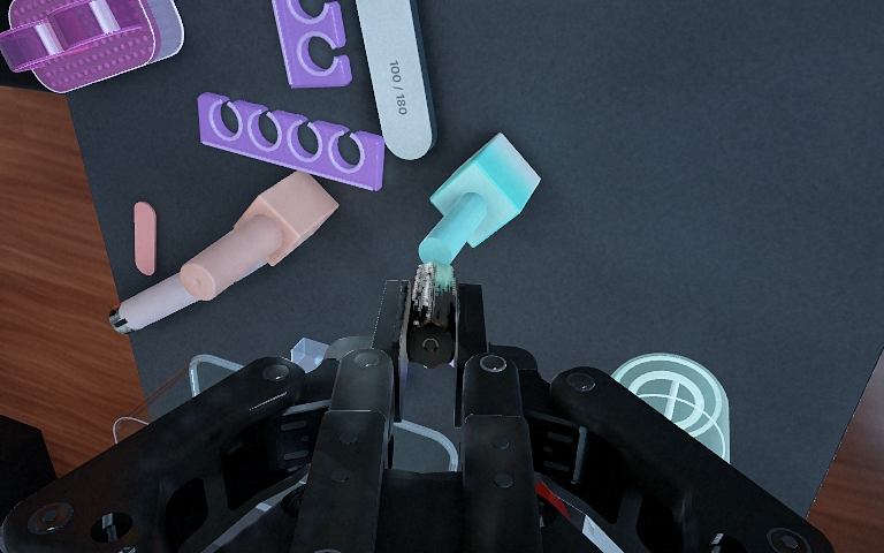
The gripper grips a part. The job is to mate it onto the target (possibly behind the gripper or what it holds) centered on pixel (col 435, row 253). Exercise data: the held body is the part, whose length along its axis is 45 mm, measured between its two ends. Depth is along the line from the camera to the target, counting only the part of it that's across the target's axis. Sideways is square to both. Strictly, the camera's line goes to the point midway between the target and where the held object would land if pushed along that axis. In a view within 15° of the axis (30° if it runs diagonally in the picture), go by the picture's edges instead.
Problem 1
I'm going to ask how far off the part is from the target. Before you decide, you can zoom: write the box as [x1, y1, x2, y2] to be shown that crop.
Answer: [330, 200, 510, 380]
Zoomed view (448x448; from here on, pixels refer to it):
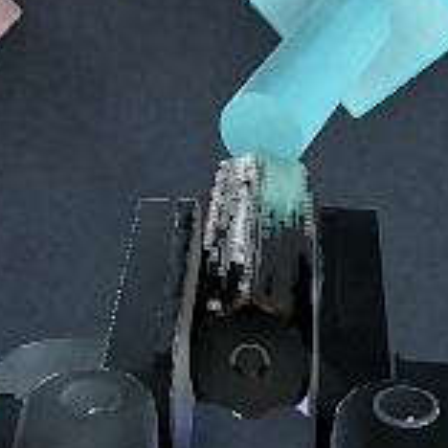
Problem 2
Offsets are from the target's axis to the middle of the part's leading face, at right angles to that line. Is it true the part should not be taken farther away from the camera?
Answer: Yes
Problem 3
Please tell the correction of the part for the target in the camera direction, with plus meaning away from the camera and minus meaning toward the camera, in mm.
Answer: -3 mm
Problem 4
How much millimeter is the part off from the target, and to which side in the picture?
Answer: 6 mm to the right
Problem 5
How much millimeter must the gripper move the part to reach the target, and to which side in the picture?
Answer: 6 mm to the left
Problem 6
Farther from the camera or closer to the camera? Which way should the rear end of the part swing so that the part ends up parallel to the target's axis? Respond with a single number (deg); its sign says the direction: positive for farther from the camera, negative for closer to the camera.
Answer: 18
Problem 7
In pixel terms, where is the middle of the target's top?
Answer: x=261, y=133
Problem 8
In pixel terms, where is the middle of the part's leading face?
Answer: x=260, y=203
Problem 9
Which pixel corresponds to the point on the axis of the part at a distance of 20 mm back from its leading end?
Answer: x=256, y=266
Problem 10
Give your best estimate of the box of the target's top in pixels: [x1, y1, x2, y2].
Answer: [219, 92, 303, 172]
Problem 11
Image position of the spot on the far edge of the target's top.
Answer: x=239, y=162
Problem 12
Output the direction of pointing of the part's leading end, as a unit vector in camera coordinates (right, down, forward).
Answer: [0.02, -0.36, 0.93]
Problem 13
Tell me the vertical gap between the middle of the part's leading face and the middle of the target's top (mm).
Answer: 8
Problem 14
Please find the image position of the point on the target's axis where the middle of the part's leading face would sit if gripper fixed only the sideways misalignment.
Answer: x=238, y=161
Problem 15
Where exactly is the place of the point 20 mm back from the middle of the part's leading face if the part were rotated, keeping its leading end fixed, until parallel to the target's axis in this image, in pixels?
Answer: x=202, y=283
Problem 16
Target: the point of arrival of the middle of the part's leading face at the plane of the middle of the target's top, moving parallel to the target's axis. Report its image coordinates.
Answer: x=282, y=174
